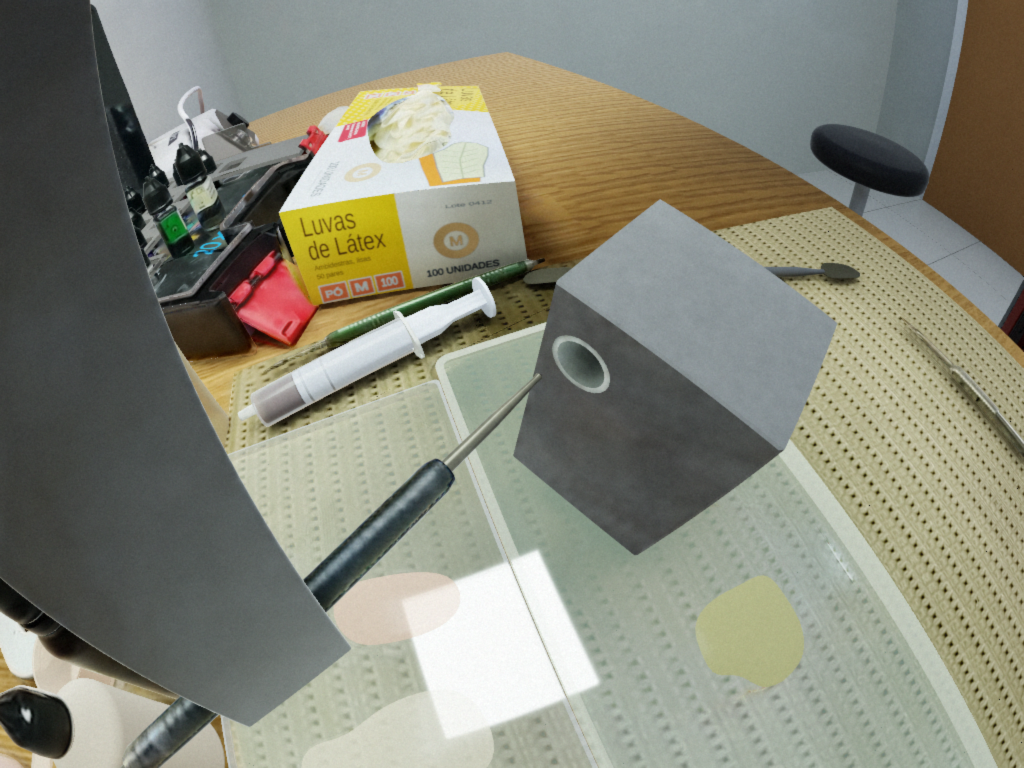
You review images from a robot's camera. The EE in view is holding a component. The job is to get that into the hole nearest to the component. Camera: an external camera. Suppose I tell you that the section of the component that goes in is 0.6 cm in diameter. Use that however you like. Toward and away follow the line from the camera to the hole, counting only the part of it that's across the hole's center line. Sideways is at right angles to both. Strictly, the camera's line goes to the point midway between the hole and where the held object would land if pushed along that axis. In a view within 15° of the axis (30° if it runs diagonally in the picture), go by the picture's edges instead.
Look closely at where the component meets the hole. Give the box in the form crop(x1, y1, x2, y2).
crop(410, 260, 640, 490)
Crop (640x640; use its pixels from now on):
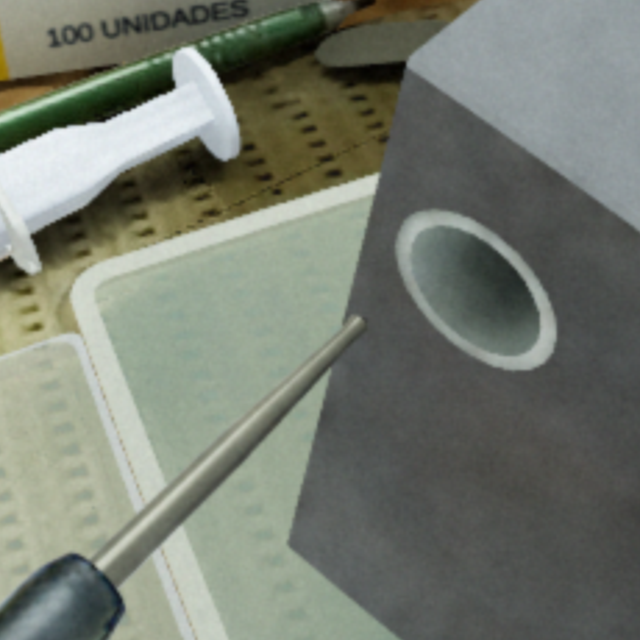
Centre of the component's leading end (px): [365, 317]
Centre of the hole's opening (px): [473, 292]
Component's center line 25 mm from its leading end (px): [92, 583]
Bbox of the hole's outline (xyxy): [409, 225, 540, 356]
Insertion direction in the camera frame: [0.65, -0.61, 0.45]
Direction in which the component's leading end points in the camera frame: [0.65, -0.62, 0.44]
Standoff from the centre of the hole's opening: 5.6 mm
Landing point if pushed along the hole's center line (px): [417, 268]
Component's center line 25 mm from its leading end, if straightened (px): [89, 579]
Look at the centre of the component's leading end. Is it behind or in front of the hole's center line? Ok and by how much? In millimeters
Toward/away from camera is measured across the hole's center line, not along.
Behind, 2.8 mm
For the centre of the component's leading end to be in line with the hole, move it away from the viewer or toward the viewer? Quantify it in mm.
Toward, 2.8 mm
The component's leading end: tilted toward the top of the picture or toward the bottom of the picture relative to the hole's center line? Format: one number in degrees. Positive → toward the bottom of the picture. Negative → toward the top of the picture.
-1
